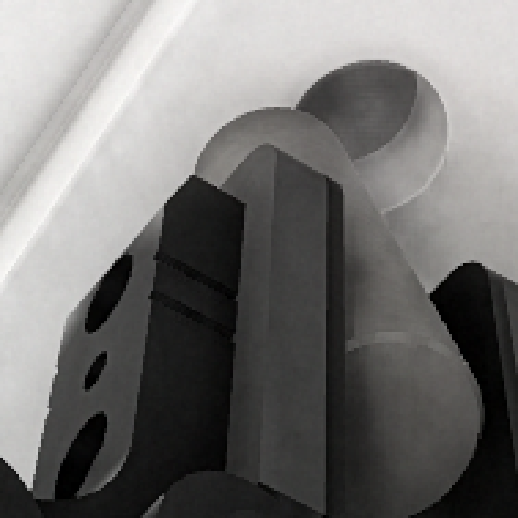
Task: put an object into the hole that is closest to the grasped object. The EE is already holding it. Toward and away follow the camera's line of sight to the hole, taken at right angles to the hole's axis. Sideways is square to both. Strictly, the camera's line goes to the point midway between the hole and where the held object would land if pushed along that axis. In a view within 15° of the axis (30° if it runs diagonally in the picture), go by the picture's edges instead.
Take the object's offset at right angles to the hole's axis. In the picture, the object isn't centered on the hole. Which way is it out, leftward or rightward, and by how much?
Leftward, 11 mm
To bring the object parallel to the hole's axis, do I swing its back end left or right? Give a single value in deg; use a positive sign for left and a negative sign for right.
+1
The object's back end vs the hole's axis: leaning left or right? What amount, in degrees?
Right, 1°
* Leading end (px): (270, 180)
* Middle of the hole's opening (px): (368, 138)
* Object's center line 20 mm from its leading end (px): (307, 265)
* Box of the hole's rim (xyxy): [287, 61, 447, 214]
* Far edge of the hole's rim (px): (398, 205)
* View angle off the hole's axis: 26°
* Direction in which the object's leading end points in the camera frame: [-0.24, -0.23, 0.94]
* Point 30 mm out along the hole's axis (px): (442, 273)
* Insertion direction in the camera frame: [-0.23, -0.26, 0.94]
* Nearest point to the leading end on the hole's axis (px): (369, 140)
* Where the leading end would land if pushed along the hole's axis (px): (269, 178)
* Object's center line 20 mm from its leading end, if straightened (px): (305, 270)
